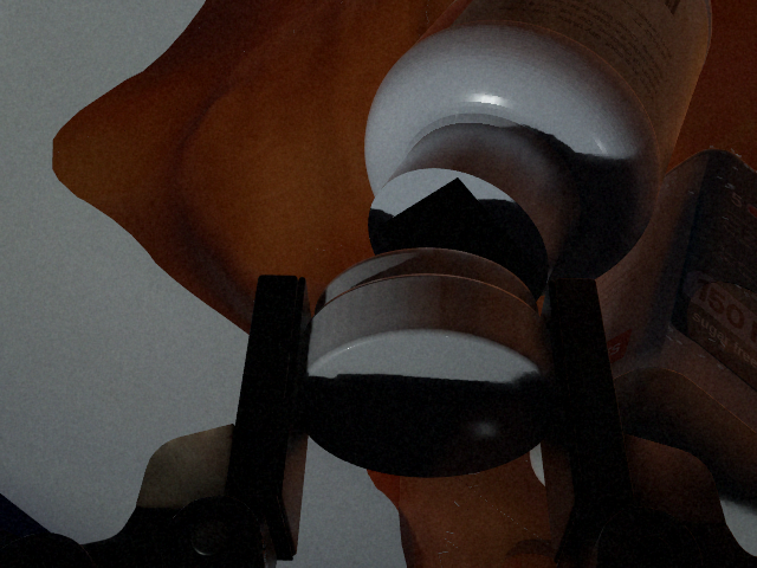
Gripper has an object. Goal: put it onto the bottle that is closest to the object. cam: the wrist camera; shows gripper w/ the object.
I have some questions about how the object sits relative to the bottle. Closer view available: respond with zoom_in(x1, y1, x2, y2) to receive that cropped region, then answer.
zoom_in(230, 138, 660, 568)
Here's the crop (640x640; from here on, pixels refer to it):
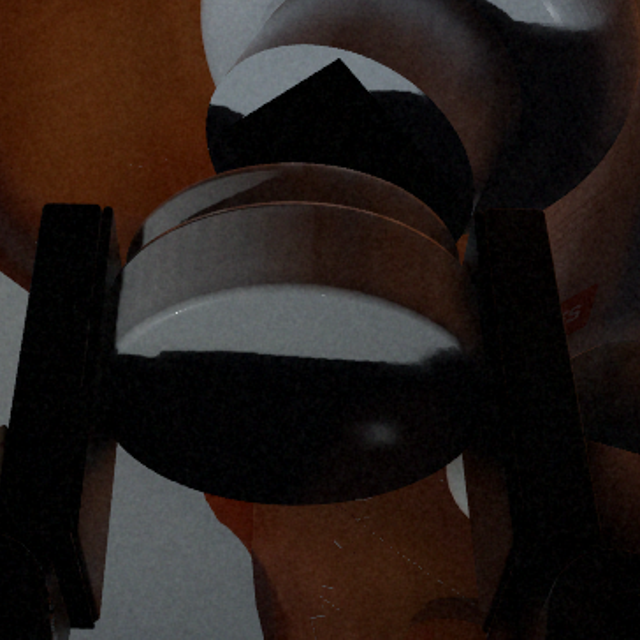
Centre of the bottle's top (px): (334,167)
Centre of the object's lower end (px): (291,279)
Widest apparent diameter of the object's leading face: 335 px
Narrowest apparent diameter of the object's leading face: 210 px
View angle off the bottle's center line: 44°
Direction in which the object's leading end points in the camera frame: [0.04, -0.75, 0.66]
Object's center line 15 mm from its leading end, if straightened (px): (235,377)
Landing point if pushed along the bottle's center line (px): (331,210)
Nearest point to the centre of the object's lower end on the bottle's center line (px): (293,235)
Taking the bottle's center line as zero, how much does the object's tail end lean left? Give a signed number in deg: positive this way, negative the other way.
-23
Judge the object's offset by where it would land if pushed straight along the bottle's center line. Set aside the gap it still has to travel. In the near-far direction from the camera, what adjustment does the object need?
Move it nearer the camera.
